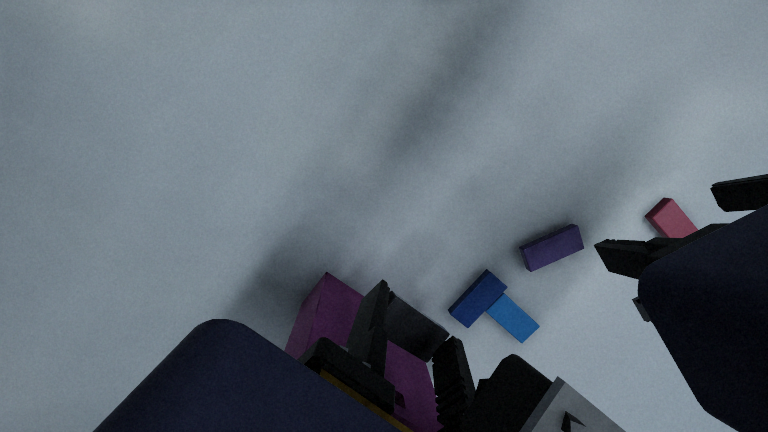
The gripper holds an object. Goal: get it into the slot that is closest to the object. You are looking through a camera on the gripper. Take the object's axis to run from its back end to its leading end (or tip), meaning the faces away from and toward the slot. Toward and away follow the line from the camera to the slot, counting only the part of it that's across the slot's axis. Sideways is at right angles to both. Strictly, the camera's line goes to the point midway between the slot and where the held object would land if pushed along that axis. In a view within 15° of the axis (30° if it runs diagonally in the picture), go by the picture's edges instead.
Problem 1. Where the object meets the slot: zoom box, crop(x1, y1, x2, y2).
crop(300, 260, 470, 430)
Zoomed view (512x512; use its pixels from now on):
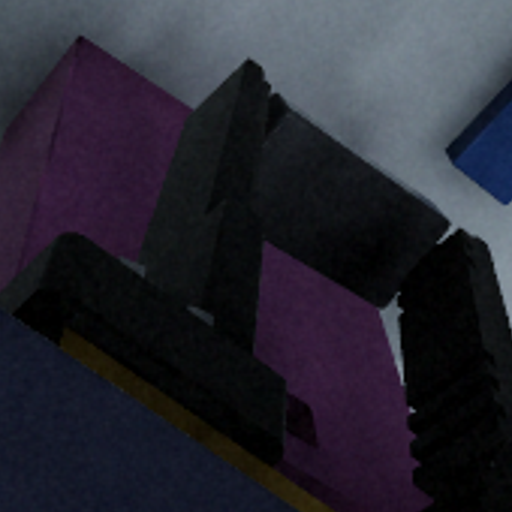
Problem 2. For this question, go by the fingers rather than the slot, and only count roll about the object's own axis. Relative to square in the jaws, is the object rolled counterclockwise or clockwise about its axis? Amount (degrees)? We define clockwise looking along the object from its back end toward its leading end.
counterclockwise, 15.4°
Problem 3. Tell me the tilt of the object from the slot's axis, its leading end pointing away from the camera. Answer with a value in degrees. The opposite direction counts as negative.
-8.9
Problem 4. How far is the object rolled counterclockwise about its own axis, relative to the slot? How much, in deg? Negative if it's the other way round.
13.5
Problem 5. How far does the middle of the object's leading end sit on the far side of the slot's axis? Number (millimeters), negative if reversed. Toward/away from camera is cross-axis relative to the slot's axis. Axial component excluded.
15.1
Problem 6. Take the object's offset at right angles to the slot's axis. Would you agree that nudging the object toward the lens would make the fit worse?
No
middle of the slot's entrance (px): (202, 360)
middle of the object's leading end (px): (293, 251)
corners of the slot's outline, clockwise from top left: (84, 270), (311, 406), (319, 450), (78, 309)
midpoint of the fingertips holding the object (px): (340, 184)
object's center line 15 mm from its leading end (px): (350, 181)
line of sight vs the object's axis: 75.7°
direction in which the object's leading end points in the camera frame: [-0.64, 0.77, -0.04]
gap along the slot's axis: 16.2 mm
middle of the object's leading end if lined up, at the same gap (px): (267, 283)
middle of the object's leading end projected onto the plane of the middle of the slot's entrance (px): (234, 321)
